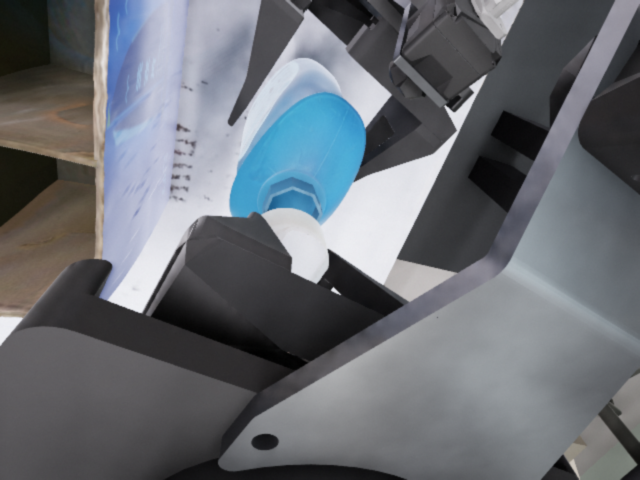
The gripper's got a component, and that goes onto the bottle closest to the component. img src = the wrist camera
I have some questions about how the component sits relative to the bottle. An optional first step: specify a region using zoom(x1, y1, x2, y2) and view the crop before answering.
zoom(220, 160, 360, 300)
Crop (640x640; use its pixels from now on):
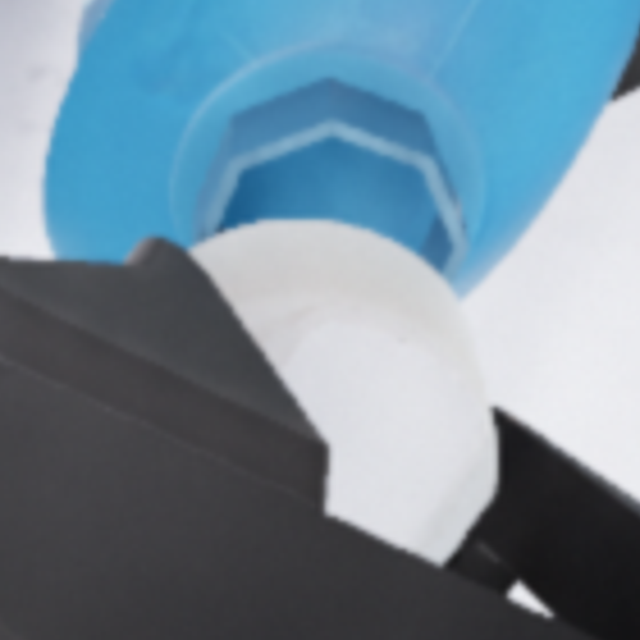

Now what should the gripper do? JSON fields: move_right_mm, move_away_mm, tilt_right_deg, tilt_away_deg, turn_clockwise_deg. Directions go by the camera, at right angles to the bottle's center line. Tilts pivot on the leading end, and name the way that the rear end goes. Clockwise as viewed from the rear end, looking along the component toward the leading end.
{"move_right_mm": 3.9, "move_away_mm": -2.5, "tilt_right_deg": 1, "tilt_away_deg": 0, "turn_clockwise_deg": 0}
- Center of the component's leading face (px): [298, 380]
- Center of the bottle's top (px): [332, 249]
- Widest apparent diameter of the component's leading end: 362 px
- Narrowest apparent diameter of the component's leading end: 309 px
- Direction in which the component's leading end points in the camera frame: [-0.09, -0.50, 0.86]
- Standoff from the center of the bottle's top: 1.99 cm
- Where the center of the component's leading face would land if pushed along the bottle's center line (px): [294, 274]
